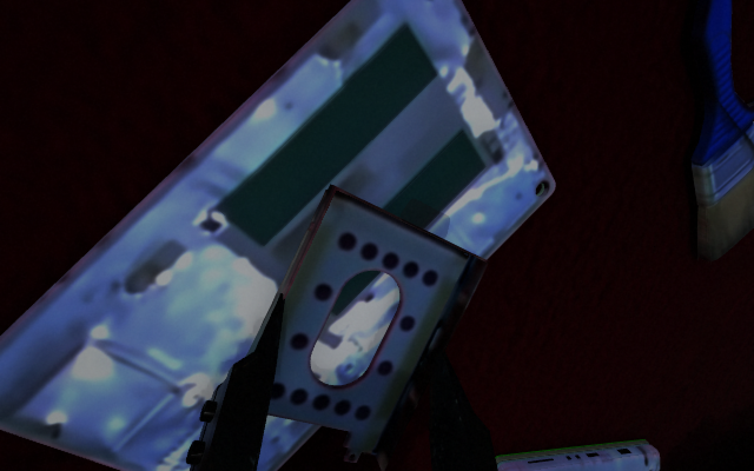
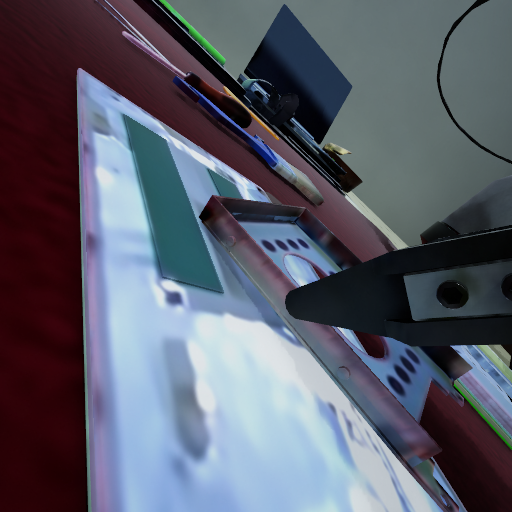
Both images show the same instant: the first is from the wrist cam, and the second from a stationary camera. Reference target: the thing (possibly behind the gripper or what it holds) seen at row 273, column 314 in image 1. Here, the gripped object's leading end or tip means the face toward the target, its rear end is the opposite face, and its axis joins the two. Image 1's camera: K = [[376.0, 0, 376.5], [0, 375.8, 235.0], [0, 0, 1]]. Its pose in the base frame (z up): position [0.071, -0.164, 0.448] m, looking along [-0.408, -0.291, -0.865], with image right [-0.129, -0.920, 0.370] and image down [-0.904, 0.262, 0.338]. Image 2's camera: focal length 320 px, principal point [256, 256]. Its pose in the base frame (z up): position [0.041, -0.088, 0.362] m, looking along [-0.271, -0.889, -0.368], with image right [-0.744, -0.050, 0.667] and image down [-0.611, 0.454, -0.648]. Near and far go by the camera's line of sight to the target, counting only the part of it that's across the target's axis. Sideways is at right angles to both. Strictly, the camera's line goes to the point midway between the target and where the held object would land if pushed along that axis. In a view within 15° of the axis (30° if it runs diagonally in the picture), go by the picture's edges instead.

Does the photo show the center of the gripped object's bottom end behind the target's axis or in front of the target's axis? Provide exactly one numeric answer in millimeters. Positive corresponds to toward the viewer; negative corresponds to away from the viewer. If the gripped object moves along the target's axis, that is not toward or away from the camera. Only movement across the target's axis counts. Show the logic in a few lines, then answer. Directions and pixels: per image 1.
Image 1: leading end at [351, 340], target at [314, 273]
Image 2: leading end at [341, 312], target at [266, 296]
Let g be the gap along the axis, d the offset away from image 1's camera, and s the offset to the right in image 1
s ≈ 0.4 mm
In image 1 it looks 31.3 mm out along the axis: 0.48 g + 0.88 d = 31.3
In image 2 it looks 17.6 mm out along the axis: 0.91 g + 0.26 d + 0.34 s = 17.6
Solving: g = 10.7 mm, d = 29.7 mm
=> -29.7

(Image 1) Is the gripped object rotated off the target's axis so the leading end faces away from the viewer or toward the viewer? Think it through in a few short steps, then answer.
If it were straight, the gripped object would be seen about 40° from end-on
It's seen about 31° from end-on
Its rear end leans 40 - 31 = 9° toward the viewer, so its leading end points away from the viewer
=> away

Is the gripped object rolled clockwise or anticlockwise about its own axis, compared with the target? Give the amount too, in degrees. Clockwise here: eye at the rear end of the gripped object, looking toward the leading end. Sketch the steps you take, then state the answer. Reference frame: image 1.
Across its leading end, its midline runs from [296, 453] to [408, 222]
Matched to the target, that would run from [257, 438] to [440, 246]
So it's rolled about 20° anticlockwise
=> anticlockwise, 20°

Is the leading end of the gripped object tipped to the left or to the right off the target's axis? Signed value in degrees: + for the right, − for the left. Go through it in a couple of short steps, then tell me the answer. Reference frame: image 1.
Leading end at [351, 340]
10 mm back along its center line: [357, 352]
If it were straight, that would be at [359, 355]
The difference has a component of 0.1 px to the left
At about 2.64 px/mm, that's 0.1 / 2.64 = 0.0 mm
Its rear end leans asin(0.0 / 10) = 0° that way
=> 0

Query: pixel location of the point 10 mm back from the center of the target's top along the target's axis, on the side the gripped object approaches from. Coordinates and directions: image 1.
[320, 284]

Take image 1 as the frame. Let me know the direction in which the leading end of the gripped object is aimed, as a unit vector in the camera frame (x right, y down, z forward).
[-0.31, -0.21, 0.93]

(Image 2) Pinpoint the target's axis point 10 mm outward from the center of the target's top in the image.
[286, 278]

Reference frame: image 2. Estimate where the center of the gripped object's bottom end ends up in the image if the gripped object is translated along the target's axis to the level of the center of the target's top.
[320, 328]

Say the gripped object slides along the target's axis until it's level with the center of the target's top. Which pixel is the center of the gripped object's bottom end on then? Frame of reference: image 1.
[343, 325]
